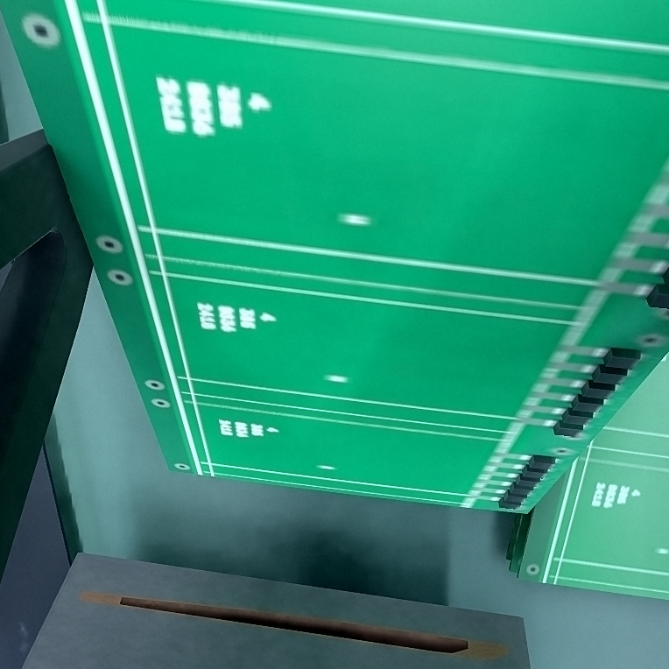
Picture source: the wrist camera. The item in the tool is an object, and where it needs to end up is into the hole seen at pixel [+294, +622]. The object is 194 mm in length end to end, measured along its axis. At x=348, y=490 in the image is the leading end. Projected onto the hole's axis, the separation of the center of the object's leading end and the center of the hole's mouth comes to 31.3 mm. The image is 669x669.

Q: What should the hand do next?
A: Tilt the object's tail end 25° away from the camera, pivoting on its leading end. Shift the object 7.7 mm left and 13.3 mm toward the camera. Then slide it straight in.
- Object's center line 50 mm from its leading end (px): x=368, y=384
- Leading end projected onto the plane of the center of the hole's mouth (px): x=333, y=581
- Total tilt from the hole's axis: 25°
